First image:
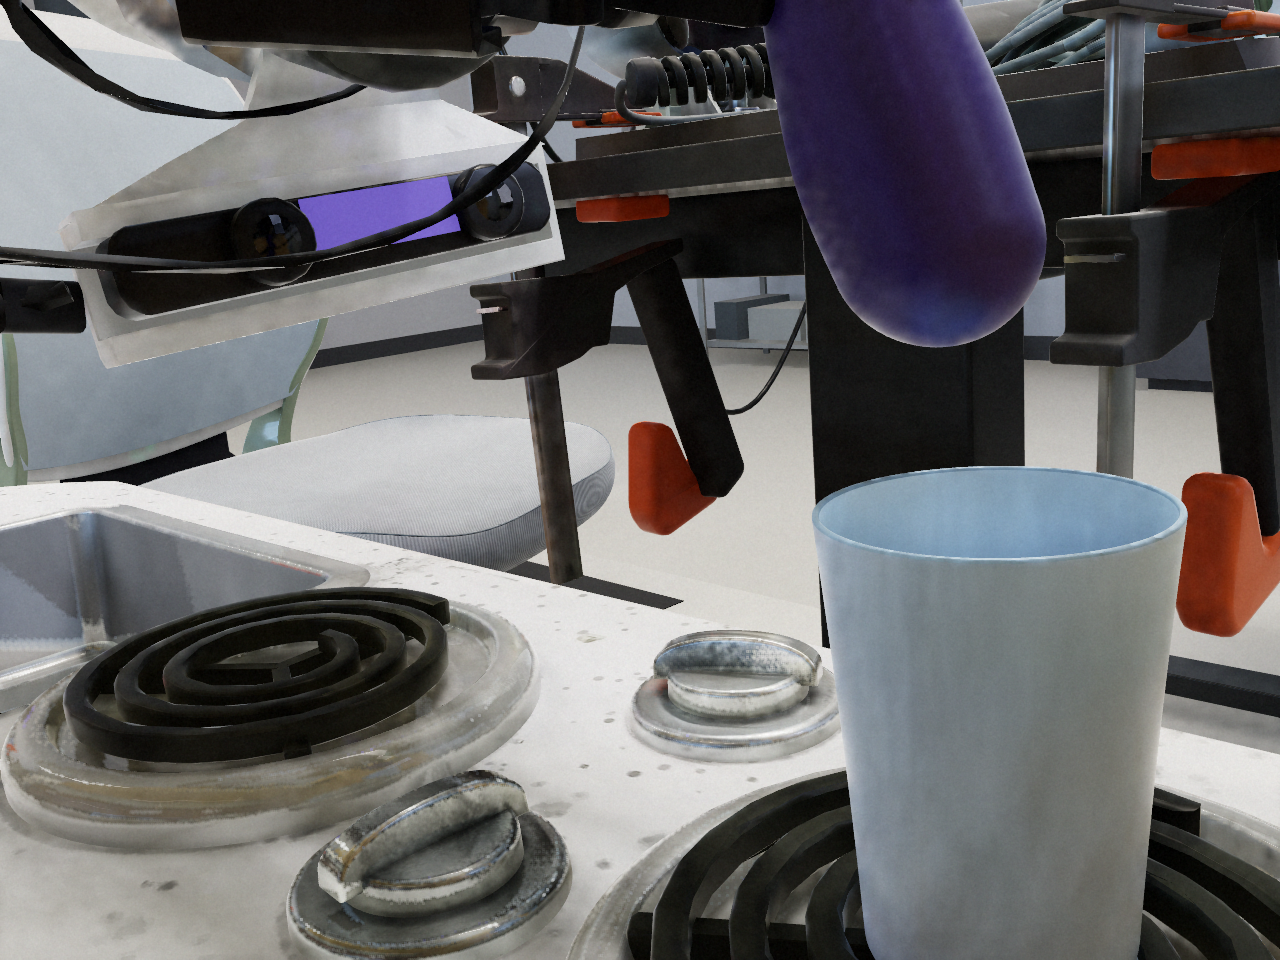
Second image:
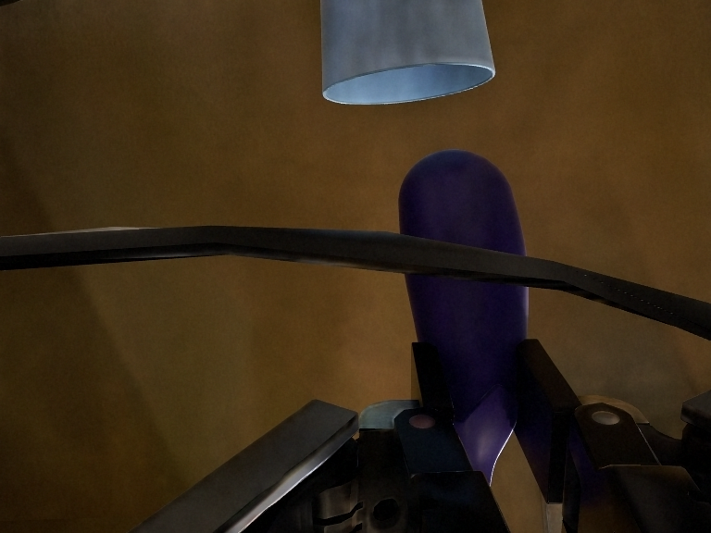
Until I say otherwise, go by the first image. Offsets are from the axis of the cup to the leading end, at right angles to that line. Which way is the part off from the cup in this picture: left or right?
left

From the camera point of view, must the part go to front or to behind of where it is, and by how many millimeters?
To front, 11.7 mm

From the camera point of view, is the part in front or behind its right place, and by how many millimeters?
Behind, 11.7 mm

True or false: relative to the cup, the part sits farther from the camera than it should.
True

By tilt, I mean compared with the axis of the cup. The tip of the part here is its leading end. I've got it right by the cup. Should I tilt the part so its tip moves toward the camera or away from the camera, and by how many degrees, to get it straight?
Tip away from the camera, 12°

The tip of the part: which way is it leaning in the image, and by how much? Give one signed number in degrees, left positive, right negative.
-17°
